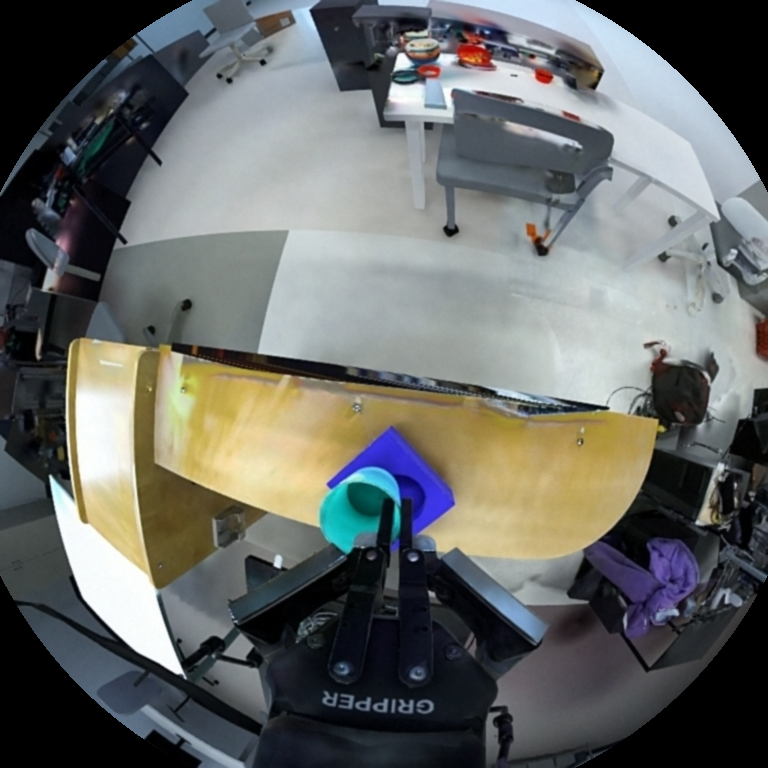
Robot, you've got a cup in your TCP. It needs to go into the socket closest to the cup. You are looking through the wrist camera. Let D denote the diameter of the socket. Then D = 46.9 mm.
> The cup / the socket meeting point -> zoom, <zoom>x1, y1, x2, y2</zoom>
<zoom>310, 400, 460, 550</zoom>
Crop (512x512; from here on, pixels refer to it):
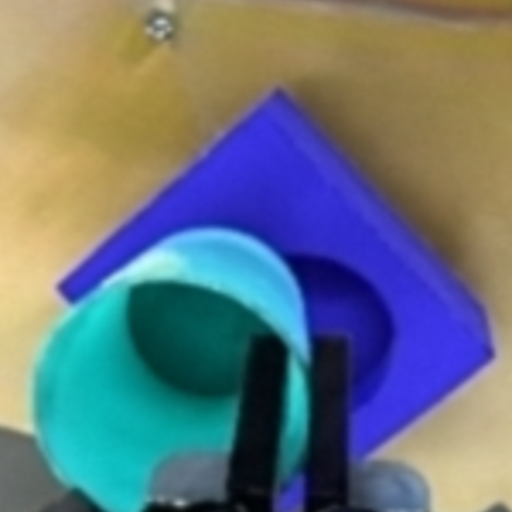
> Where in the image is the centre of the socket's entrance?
[300, 343]
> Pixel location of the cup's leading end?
[212, 315]
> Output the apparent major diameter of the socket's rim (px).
190 px
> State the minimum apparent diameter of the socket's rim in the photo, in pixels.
171 px
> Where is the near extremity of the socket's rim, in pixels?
[333, 259]
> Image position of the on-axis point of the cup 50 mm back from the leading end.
[175, 379]
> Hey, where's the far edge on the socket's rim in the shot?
[267, 420]
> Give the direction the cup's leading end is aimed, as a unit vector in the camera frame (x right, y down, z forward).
[0.10, 0.12, 0.99]
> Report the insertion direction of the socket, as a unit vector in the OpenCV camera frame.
[0.15, 0.01, 0.99]
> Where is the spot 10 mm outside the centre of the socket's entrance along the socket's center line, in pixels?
[295, 358]
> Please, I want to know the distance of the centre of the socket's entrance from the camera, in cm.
25.3 cm
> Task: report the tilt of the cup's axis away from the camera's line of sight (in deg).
16°
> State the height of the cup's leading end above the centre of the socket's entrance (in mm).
15.9 mm
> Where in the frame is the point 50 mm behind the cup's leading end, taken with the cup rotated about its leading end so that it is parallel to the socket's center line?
[163, 406]
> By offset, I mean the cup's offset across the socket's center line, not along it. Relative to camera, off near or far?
Near
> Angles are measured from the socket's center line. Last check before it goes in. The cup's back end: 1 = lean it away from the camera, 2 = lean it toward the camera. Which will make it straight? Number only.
1
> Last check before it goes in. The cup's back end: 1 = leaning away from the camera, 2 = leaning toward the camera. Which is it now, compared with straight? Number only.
2
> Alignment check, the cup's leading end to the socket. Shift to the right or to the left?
Right
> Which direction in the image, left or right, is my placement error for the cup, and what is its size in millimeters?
Left, 21.7 mm
